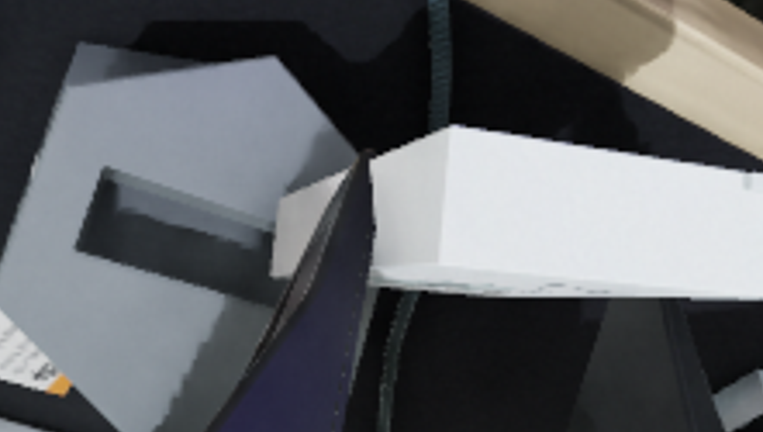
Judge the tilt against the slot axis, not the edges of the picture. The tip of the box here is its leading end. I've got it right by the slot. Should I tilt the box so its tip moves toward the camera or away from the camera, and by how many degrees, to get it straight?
Tip toward the camera, 4°
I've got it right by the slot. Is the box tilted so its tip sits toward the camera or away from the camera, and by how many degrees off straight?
Tip away from the camera, 4°
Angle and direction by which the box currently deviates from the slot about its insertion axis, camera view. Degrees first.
11° counterclockwise
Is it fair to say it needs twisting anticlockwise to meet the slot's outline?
No
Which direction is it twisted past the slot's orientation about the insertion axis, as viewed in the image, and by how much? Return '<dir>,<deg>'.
counterclockwise,11
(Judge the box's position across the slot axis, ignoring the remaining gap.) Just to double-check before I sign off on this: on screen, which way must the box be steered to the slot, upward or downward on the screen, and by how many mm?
Upward, 4 mm
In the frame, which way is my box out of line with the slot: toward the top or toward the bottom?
bottom
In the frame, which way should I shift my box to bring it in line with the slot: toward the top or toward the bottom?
top
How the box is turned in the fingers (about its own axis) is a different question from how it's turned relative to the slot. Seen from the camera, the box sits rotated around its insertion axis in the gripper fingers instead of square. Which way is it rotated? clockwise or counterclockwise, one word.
counterclockwise
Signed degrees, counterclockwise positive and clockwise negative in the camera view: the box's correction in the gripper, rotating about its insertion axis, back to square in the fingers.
-12°
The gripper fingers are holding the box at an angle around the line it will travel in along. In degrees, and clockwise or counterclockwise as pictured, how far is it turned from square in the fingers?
12 degrees, counterclockwise
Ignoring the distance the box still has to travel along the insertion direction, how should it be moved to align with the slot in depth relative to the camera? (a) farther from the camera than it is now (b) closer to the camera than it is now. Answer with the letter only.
b
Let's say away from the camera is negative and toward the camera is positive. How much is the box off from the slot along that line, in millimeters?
-35 mm
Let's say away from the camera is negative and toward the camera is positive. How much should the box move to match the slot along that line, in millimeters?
+35 mm
